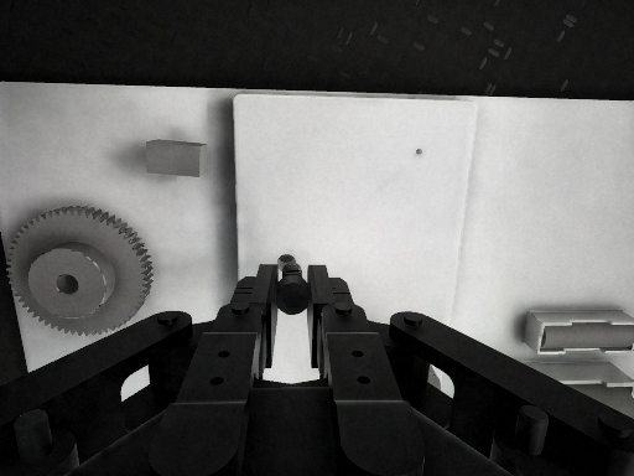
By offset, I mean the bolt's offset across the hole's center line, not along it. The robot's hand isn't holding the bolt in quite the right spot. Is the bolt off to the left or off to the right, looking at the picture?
It's off to the right.

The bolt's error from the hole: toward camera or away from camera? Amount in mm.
Toward camera, 3.3 mm.

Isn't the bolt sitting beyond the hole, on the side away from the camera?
No
